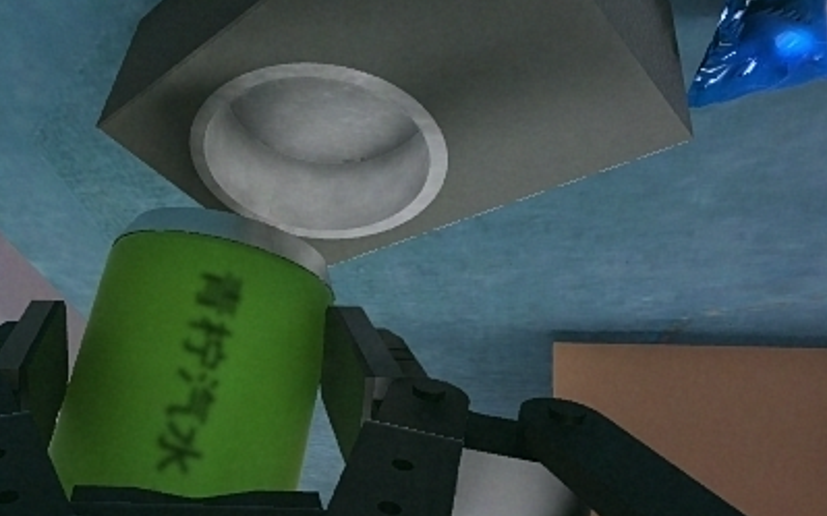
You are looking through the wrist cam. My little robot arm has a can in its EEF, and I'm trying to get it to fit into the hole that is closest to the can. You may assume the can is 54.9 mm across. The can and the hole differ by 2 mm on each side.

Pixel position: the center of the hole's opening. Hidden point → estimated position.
(312, 163)
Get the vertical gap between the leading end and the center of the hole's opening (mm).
34 mm
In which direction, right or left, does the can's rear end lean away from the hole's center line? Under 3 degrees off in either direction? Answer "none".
none
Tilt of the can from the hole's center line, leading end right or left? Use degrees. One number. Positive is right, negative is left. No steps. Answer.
0.9
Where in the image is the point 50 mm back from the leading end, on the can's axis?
(175, 455)
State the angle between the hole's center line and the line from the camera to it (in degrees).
48.4 degrees
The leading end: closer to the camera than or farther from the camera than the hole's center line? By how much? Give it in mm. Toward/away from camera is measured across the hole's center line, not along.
Closer, 1 mm
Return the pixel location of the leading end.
(227, 250)
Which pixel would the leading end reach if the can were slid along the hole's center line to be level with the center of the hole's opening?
(253, 149)
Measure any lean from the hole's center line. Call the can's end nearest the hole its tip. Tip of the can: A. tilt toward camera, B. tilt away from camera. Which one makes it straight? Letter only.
B
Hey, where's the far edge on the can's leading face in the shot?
(225, 280)
